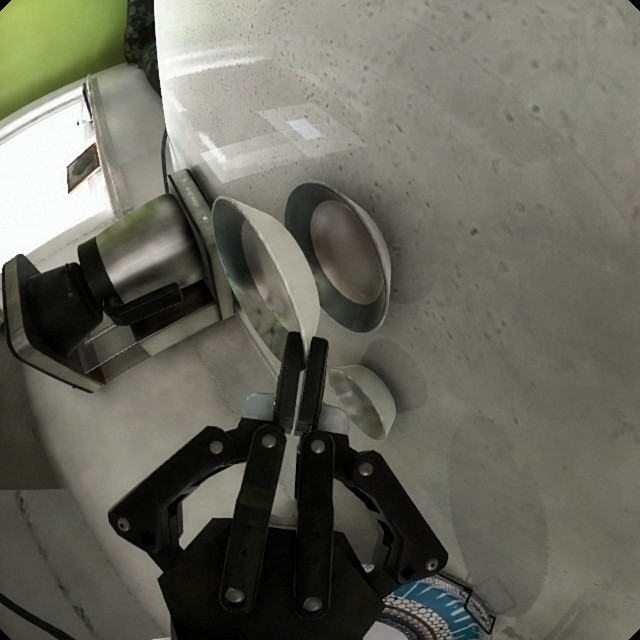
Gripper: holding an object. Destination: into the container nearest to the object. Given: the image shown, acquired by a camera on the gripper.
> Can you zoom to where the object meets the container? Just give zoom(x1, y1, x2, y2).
zoom(180, 90, 470, 380)
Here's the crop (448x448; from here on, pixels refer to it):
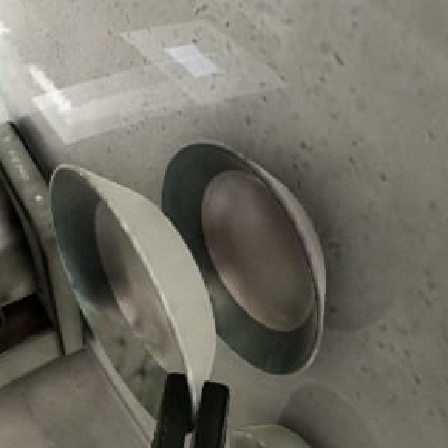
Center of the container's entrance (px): [228, 264]
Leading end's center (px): [165, 280]
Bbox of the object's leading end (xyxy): [122, 194, 219, 360]
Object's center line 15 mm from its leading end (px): [124, 299]
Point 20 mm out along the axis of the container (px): [181, 287]
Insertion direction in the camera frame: [0.80, -0.46, 0.38]
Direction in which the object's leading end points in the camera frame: [0.81, -0.45, 0.38]
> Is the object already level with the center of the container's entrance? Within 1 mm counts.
No
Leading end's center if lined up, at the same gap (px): [164, 295]
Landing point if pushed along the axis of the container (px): [233, 249]
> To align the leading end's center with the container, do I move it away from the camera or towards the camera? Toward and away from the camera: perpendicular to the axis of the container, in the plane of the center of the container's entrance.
Away
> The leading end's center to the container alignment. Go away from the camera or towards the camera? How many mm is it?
8 mm away
